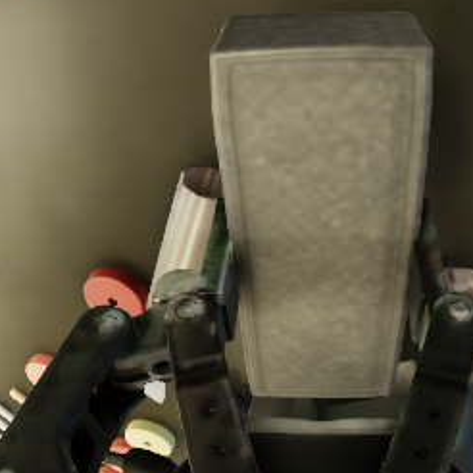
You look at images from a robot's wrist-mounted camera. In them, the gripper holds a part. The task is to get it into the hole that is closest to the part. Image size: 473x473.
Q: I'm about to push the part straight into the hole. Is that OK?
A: Not yet. Tilt the part's rear end 20 degrees left and 15 degrees to the far side, pivoting on its leading end. Twist it 8 degrees clockwise, as seen from its rear end. Shift the part 2.9 mm right and 1.0 mm to the near side. Then push it straight in.
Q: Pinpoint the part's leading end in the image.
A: (321, 368)
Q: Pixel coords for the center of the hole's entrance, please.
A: (352, 401)
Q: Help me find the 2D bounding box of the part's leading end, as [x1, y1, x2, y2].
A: [250, 337, 392, 399]
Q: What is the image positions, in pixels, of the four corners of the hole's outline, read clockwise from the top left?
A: (299, 380), (417, 358), (414, 423), (285, 440)
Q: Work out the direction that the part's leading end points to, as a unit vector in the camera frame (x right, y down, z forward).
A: [0.05, 0.88, 0.47]
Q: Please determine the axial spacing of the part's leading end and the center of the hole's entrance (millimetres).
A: 22.9 mm
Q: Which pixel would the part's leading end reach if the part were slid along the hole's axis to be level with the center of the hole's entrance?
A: (344, 403)
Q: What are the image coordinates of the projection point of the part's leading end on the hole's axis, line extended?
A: (329, 365)
